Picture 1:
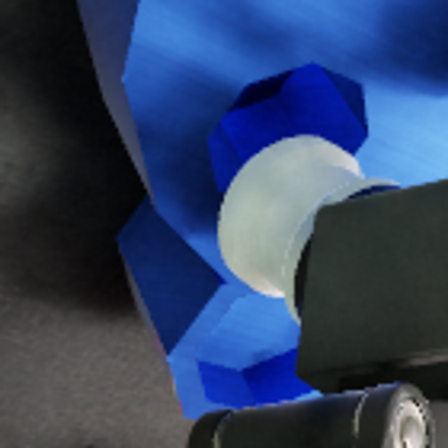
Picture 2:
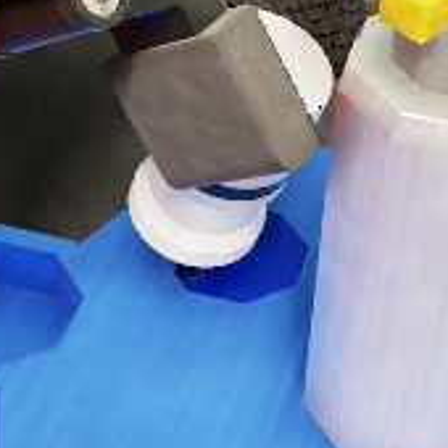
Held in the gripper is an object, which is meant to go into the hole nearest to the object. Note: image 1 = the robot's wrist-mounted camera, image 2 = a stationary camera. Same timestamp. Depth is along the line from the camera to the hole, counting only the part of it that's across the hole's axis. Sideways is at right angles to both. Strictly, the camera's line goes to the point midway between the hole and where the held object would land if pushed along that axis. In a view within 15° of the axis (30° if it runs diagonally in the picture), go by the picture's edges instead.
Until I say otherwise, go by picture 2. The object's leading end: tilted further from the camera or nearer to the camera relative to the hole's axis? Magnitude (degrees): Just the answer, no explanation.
further, 9°

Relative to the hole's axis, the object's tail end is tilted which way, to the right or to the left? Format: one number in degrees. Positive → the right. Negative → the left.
15

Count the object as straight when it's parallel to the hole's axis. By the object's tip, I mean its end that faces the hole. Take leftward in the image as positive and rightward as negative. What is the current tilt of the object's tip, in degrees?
15°

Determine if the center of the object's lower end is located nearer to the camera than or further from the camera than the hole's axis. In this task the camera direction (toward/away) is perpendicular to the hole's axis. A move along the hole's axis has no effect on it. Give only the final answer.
further
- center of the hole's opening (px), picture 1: [291, 137]
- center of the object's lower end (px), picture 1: [280, 206]
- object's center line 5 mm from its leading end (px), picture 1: [305, 223]
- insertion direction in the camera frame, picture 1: [-0.42, -0.54, 0.73]
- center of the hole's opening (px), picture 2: [235, 251]
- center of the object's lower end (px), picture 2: [191, 217]
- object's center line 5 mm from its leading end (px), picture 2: [202, 195]
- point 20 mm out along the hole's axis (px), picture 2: [242, 135]
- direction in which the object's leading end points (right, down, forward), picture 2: [-0.32, 0.62, 0.72]
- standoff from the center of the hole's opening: 5 mm
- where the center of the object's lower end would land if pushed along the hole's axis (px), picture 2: [190, 244]
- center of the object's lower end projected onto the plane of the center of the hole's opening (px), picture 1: [265, 180]
